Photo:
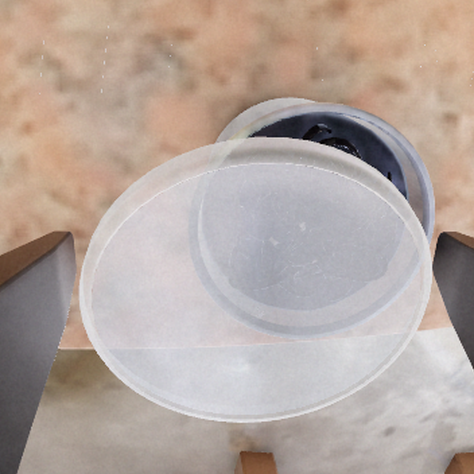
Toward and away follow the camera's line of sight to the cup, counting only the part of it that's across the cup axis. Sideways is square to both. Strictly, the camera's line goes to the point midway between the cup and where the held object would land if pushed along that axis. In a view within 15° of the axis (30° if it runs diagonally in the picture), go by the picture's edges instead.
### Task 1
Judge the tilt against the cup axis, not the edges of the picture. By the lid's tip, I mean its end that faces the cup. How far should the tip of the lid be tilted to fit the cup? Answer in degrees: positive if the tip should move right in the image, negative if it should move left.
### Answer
-4°
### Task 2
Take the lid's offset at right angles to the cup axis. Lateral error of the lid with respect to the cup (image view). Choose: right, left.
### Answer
Left
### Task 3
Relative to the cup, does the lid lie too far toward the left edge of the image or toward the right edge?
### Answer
It lies too far toward the left edge.
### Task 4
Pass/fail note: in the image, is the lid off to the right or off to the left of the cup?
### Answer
Off to the left
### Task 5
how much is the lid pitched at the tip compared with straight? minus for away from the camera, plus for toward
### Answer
+10°
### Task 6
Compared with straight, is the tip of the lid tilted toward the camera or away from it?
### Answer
The tip is tilted 10° toward the camera.
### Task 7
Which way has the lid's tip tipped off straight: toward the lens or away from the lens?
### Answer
Toward the lens, by 10°.
